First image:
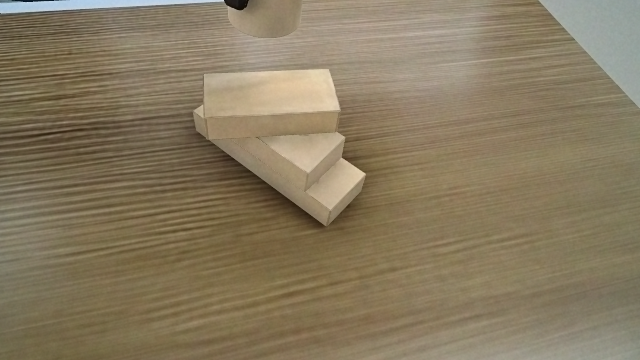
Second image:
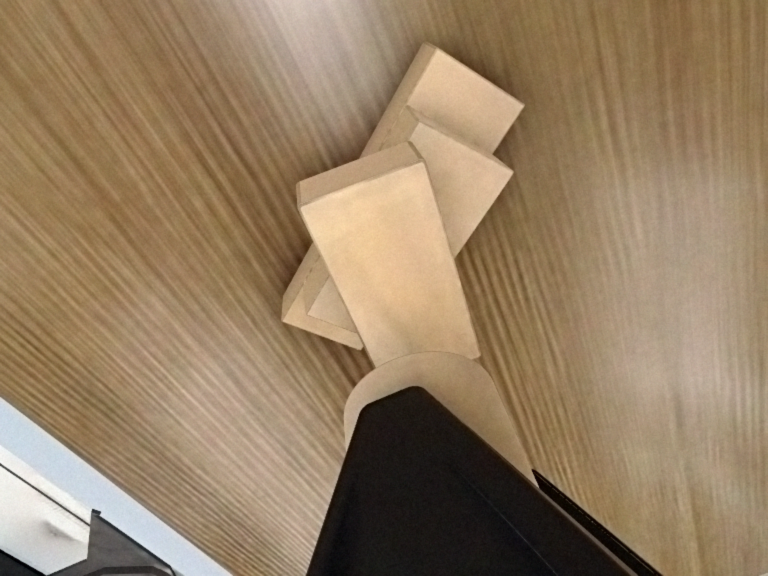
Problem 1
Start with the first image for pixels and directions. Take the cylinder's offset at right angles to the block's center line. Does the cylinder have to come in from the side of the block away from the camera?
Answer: Yes

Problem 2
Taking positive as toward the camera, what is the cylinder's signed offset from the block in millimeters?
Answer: -3.8 mm

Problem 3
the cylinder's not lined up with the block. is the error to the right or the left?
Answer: to the left

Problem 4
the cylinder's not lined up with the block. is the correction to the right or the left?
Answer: to the right

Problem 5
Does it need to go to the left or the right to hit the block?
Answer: right

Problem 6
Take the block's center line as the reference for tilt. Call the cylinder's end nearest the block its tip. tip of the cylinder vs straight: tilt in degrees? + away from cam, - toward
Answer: -2°

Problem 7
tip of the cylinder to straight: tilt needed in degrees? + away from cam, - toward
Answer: +2°
